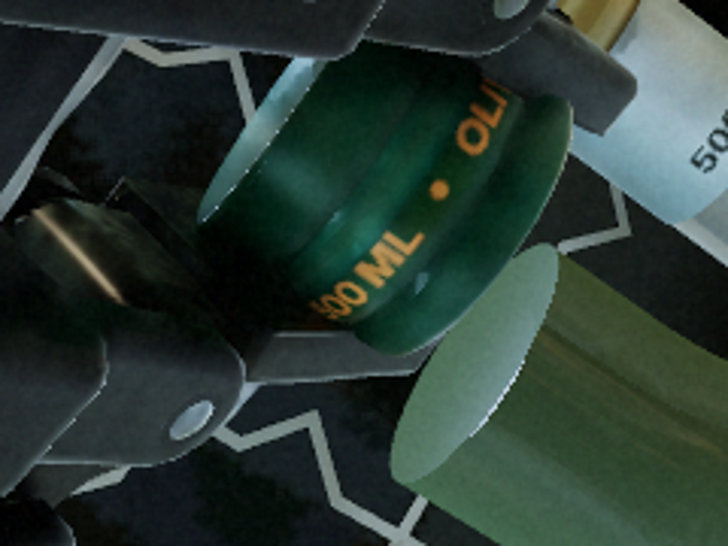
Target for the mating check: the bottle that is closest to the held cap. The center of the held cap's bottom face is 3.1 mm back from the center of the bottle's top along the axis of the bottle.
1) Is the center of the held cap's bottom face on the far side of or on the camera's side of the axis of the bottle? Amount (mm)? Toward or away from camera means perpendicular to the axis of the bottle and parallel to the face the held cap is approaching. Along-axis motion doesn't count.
Far side, 12 mm
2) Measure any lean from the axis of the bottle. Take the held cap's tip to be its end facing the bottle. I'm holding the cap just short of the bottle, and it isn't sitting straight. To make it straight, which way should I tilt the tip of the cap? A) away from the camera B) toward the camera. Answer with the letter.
B
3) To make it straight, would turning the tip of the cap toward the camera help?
Yes
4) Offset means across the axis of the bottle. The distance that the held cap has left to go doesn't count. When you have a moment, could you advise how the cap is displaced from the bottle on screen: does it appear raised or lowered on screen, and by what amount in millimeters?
Raised, 11 mm
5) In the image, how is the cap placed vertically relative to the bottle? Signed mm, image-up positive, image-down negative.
+11 mm
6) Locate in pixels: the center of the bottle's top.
(471, 360)
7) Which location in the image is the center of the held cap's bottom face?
(480, 229)
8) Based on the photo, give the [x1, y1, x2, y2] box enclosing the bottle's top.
[390, 243, 557, 484]
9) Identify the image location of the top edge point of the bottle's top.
(550, 243)
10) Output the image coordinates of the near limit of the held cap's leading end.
(523, 250)
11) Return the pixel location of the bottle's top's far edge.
(444, 335)
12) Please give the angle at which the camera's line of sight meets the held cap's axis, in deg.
75°
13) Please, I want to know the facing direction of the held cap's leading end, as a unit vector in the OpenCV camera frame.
[0.77, 0.55, 0.32]
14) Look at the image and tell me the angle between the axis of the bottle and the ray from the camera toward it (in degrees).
74°
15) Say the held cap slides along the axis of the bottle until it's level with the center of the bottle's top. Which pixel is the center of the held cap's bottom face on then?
(505, 247)
